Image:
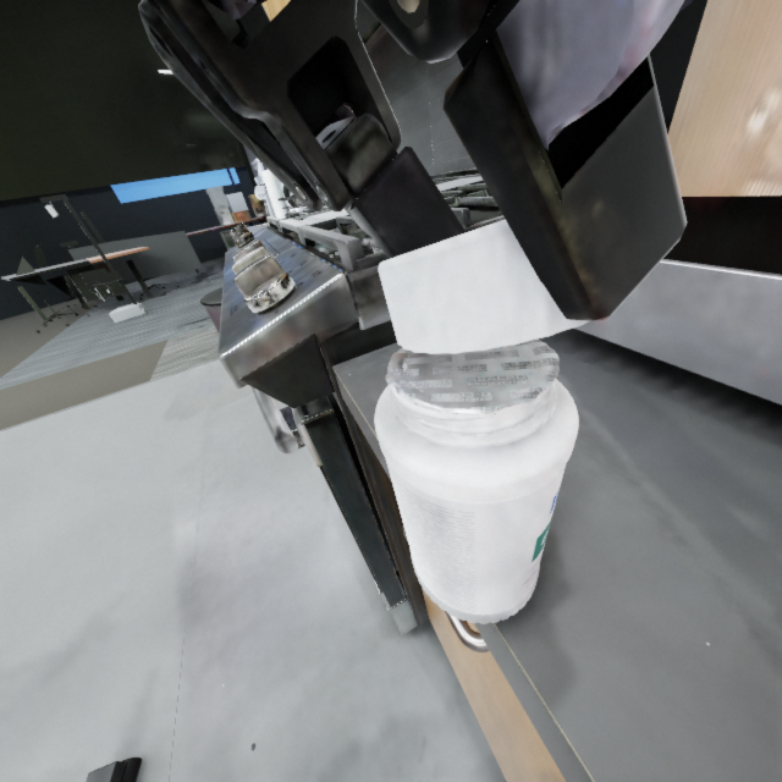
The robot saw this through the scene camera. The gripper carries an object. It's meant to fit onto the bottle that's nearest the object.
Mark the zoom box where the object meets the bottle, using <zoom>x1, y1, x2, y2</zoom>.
<zoom>320, 180, 670, 530</zoom>
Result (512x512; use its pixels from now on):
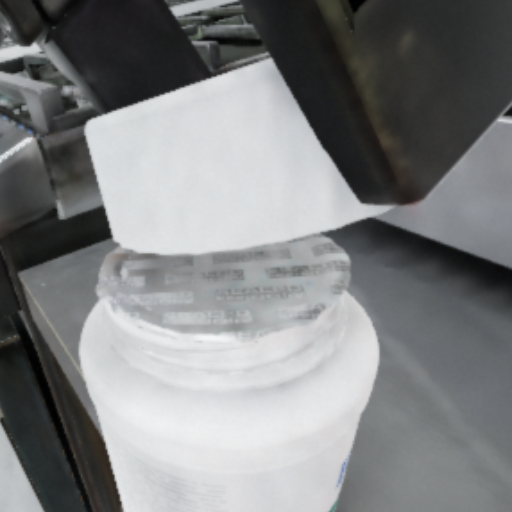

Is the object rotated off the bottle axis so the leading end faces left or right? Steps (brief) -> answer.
Leading end at [259, 194]
10 mm back along its center line: [250, 133]
If it were straight, that would be at [262, 133]
The difference has a component of 12.3 px left
At about 6.76 px/mm, that's 12.3 / 6.76 = 1.8 mm
Its back end leans asin(1.8 / 10) = 10° that way, so its leading end points right
Final answer: Right

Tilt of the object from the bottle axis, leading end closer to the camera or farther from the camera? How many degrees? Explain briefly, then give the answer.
If it were straight, the object would be seen about 67° from end-on
It's seen about 76° from end-on
Its back end leans 76 - 67 = 9° farther from the camera, so its leading end points closer to the camera
Final answer: 9° closer

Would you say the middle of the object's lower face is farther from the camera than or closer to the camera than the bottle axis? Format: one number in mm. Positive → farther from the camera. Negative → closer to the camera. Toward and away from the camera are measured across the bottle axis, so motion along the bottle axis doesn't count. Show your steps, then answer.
Leading end at [259, 194], bottle at [213, 260]
Gap along the axis ≈ 7.9 mm
Pushed straight on, it lands at [257, 235]
Its miss has a component of 24.0 px farther from the camera
Scale that way ≈ 2.86 px/mm
Offset = 24.0 / 2.86 = 8.4 mm
Final answer: +8.4
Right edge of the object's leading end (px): [443, 151]
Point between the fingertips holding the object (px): [288, 163]
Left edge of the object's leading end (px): [117, 227]
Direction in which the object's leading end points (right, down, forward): [0.29, 0.87, 0.39]
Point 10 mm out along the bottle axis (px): [212, 205]
